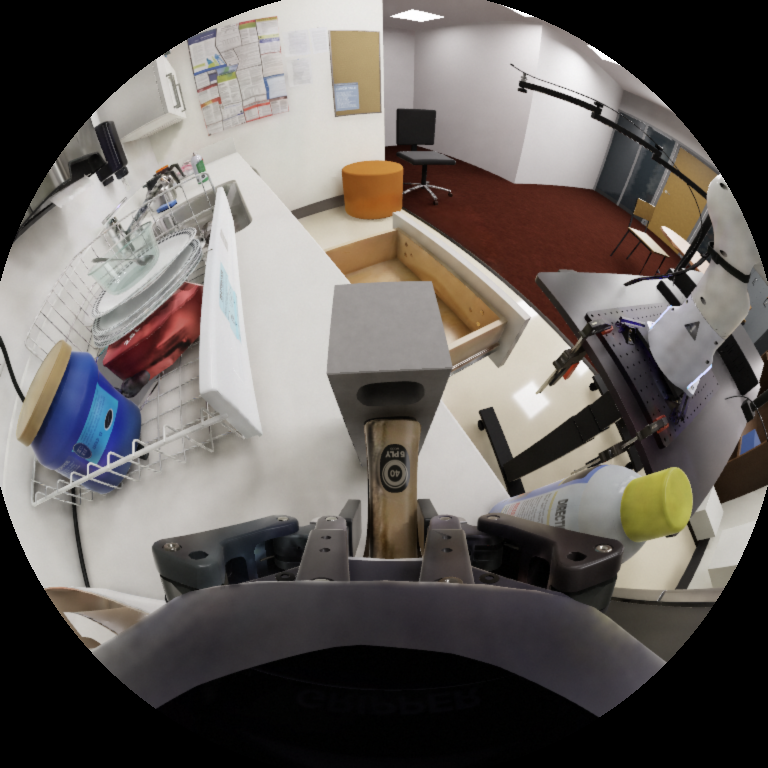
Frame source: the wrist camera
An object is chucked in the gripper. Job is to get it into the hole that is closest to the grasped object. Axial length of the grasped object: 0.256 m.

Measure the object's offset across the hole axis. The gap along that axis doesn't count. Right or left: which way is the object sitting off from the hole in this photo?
right
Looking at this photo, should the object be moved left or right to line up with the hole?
It should be moved left.
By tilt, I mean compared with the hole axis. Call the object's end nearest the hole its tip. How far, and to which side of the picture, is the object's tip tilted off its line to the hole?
4° to the right
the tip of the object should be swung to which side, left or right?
left
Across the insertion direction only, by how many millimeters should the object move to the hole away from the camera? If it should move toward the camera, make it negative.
+11.1 mm
